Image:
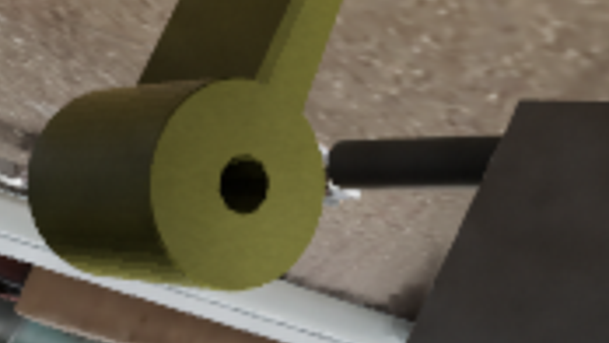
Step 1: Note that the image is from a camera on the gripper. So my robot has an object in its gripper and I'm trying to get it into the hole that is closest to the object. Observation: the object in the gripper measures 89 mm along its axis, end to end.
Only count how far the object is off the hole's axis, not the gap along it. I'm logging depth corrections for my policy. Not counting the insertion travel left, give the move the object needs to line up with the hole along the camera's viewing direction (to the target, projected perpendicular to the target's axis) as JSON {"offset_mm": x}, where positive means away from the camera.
{"offset_mm": -2.5}
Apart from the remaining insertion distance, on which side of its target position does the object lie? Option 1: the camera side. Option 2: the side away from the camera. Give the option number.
2
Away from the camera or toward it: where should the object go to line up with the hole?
Toward it
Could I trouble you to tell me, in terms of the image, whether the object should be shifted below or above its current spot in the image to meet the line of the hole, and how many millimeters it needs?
Below, 2.3 mm
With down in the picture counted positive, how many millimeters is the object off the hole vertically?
-2.3 mm
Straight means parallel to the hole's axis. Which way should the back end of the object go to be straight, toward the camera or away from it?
Toward the camera, by 7.9°.
